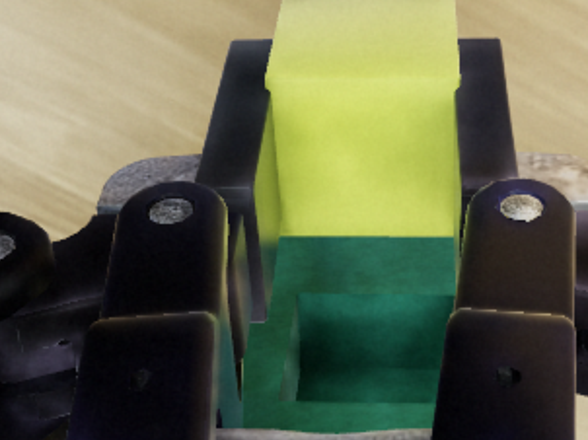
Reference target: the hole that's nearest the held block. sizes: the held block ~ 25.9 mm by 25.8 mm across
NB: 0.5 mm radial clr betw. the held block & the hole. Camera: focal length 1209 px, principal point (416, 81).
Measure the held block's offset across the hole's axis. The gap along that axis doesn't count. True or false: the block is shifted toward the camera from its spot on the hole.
False
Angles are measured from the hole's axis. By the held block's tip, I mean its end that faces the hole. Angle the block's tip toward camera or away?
toward
